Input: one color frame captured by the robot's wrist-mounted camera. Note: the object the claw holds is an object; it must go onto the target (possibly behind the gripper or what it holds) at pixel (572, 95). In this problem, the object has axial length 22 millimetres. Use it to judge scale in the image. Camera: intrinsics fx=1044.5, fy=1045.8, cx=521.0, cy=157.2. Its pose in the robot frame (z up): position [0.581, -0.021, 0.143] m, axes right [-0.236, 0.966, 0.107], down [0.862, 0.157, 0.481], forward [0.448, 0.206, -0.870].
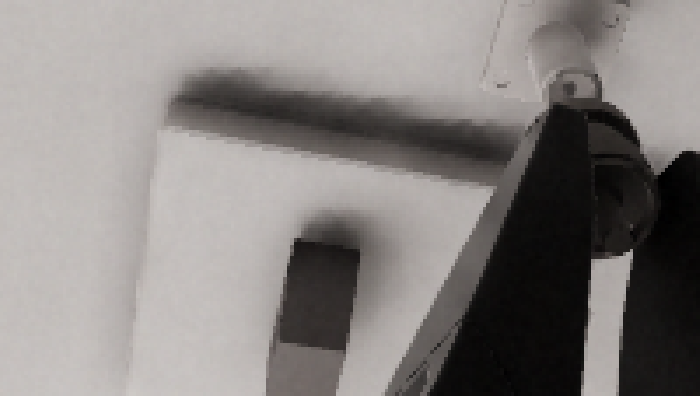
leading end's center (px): (578, 150)
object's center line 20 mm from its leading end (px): (614, 232)
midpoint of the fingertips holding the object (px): (601, 151)
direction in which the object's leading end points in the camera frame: [-0.14, -0.44, 0.89]
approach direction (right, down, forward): [-0.11, -0.48, 0.87]
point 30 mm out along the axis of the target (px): (615, 219)
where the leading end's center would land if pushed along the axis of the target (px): (568, 120)
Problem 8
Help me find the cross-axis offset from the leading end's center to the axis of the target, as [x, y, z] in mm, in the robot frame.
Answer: [-3.6, -0.6, 0.0]
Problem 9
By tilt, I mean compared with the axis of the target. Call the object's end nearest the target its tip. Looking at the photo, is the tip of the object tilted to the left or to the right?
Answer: To the left.
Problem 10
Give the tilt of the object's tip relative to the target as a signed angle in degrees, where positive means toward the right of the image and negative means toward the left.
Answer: -2.7°
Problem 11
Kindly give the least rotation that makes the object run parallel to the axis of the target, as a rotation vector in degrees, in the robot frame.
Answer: [1, 3, 0]
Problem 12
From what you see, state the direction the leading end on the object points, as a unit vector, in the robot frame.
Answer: [0.05, -0.02, -1.00]
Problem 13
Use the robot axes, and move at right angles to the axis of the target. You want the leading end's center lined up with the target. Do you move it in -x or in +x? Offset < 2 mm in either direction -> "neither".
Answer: -x
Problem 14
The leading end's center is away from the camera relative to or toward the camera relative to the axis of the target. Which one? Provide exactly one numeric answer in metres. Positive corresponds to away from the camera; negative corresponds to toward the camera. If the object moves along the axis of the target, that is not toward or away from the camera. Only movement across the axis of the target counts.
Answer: 0.0034
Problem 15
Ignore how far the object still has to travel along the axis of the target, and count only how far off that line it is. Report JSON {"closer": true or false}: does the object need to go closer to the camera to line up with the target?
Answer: {"closer": true}
